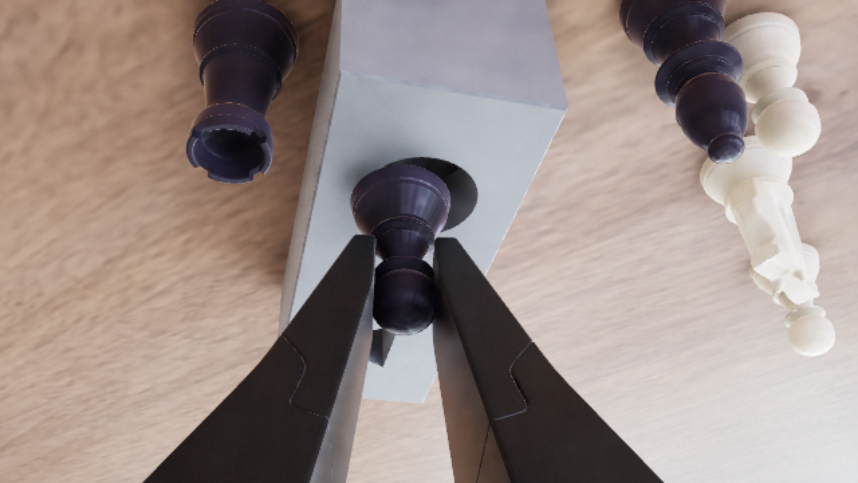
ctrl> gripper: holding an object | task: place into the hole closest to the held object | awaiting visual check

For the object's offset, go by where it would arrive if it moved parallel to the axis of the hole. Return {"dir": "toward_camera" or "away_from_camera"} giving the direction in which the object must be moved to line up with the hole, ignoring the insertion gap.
{"dir": "away_from_camera"}
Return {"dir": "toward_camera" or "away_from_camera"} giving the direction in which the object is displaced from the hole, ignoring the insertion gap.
{"dir": "toward_camera"}
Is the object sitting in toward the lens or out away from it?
in
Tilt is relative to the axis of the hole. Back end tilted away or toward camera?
toward
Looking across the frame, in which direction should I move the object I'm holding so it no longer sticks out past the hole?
To the right.
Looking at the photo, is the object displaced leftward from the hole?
Yes
